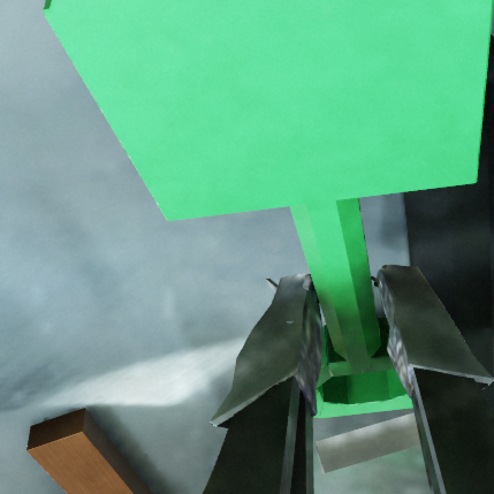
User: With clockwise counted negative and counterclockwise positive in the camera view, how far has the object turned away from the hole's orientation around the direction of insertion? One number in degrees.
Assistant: -11°
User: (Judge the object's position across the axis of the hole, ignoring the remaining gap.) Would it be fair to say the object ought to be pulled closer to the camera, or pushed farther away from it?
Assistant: pulled
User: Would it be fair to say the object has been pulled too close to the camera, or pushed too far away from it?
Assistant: pushed
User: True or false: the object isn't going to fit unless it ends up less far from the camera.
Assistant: True
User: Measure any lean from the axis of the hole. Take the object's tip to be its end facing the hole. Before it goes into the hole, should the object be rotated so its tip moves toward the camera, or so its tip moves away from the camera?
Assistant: It should be rotated so its tip moves toward the camera.
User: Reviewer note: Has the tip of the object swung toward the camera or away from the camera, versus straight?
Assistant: The tip has swung 19° away from the camera.
